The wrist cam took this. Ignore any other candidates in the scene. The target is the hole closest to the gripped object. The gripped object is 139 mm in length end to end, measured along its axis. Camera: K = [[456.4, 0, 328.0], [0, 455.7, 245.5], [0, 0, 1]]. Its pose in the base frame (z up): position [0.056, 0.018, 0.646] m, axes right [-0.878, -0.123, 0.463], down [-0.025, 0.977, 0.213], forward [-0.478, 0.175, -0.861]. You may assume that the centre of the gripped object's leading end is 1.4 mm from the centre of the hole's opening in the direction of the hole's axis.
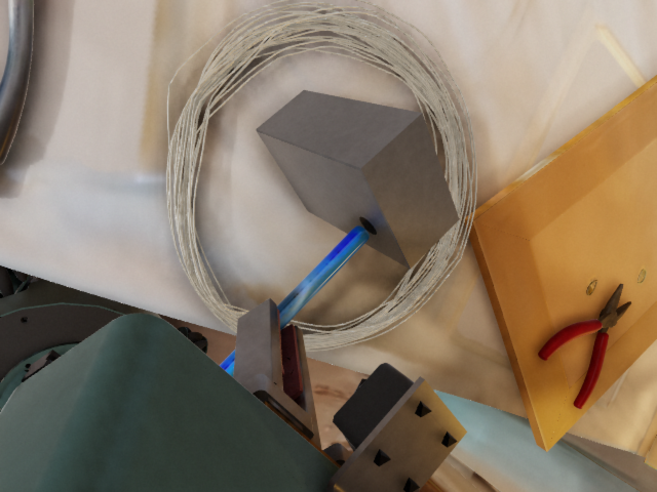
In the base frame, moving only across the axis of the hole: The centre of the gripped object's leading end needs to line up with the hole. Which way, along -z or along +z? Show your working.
Move toward the bottom of the picture ≈ -0.4 mm, along [-0.61, 0.62, 0.50]
Move to the far side ≈ -4.1 mm, along [-0.35, 0.35, -0.87]
z: -0.4 × 0.5 + -4.1 × -0.87 = 3.4 mm
=> +z
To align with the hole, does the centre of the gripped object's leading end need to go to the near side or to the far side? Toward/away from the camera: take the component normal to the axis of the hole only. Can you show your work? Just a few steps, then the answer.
Leading end at [364, 230], hole at [368, 225]
Gap along the axis ≈ 1.4 mm
Pushed straight in, it lands at [366, 228]
Its miss has a component of 2.7 px to the far side
Scale that way ≈ 0.65 px/mm
Offset = 2.7 / 0.65 = 4.2 mm
=> Near side
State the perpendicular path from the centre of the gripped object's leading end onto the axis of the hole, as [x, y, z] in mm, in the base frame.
[1.7, -1.7, 3.4]
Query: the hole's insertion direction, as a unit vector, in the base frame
[-0.71, -0.70, 0.00]
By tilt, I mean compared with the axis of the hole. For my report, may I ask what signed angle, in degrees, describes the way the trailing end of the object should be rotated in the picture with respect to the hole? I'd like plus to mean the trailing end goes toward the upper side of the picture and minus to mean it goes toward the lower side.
+2°
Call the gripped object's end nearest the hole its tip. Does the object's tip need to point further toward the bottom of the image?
Yes
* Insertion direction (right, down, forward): [0.71, -0.67, 0.22]
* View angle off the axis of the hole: 72°
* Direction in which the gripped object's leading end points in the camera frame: [0.69, -0.69, 0.22]
